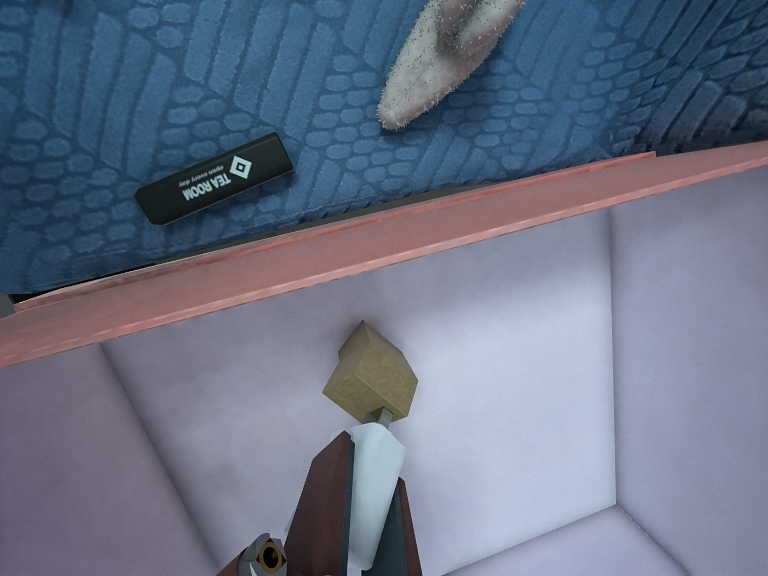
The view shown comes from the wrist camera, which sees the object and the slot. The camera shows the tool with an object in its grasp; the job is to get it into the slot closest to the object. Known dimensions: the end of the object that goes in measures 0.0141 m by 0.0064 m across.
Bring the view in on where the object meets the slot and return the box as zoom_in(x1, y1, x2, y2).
zoom_in(310, 390, 440, 520)
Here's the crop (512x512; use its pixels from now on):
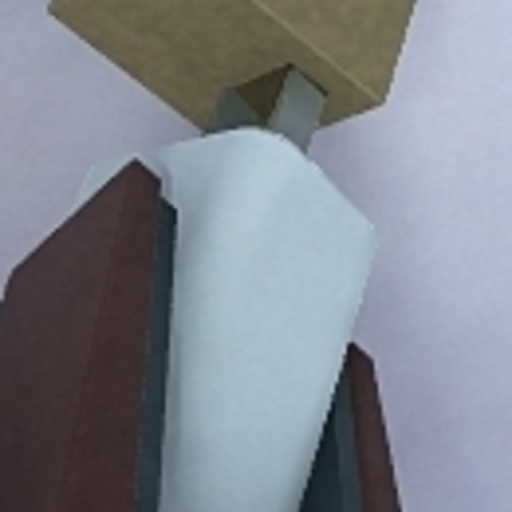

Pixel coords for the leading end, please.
(273, 92)

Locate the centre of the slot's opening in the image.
(277, 92)

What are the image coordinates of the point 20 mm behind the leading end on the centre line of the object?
(218, 230)

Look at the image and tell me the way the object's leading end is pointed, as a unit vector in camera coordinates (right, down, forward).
[0.33, -0.53, 0.78]

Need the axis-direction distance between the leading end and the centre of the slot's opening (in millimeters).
1.3

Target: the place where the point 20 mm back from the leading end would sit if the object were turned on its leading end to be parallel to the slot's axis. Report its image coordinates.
(219, 235)

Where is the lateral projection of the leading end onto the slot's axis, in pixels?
(274, 100)

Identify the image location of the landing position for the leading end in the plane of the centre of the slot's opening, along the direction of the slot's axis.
(277, 84)

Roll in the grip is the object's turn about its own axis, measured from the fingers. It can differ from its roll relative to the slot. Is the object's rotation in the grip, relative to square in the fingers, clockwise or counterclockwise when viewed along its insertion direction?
Clockwise

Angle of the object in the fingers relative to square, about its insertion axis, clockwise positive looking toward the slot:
+7°

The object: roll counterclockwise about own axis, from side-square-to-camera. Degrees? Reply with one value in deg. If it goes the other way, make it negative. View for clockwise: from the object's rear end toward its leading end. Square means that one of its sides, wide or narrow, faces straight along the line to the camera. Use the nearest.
-36

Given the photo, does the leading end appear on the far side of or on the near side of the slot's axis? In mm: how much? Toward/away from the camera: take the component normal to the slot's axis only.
1.9 mm to the near side

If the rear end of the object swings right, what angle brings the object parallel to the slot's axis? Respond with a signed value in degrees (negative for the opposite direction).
+1

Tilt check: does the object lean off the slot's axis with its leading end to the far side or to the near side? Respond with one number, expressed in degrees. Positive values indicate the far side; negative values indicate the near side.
+3

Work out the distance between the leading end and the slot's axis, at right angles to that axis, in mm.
1.9
